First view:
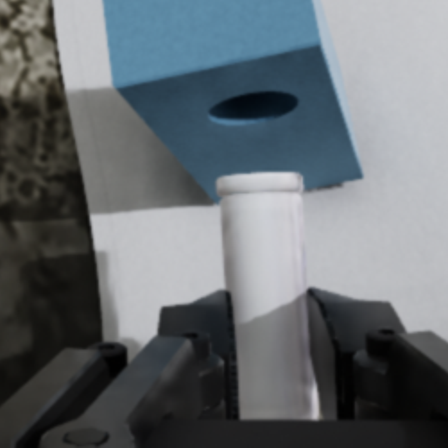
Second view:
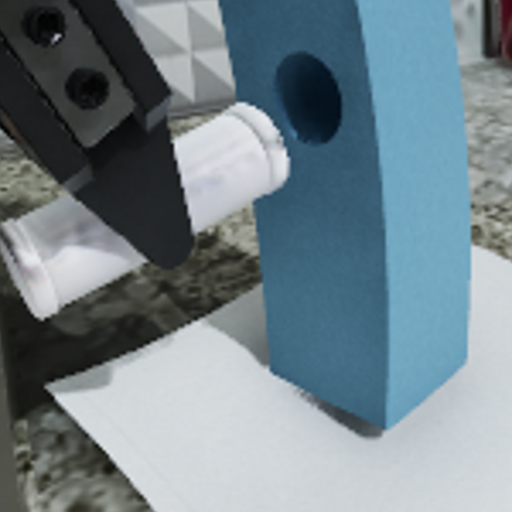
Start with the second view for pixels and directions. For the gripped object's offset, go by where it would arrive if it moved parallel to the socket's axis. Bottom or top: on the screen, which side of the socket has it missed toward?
bottom
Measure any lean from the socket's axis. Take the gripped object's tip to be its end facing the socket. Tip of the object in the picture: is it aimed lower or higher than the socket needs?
higher
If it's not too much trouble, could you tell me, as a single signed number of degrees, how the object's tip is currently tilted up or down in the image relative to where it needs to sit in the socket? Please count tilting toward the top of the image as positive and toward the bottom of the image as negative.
+8.0°
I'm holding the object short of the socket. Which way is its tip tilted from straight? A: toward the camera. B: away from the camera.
A
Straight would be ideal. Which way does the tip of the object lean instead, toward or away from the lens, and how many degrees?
Toward the lens, 9.8°
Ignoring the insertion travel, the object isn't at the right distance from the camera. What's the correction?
Bring it closer to the camera.
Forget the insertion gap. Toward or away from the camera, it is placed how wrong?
Too far away from the camera
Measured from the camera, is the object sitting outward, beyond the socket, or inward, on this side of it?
Outward
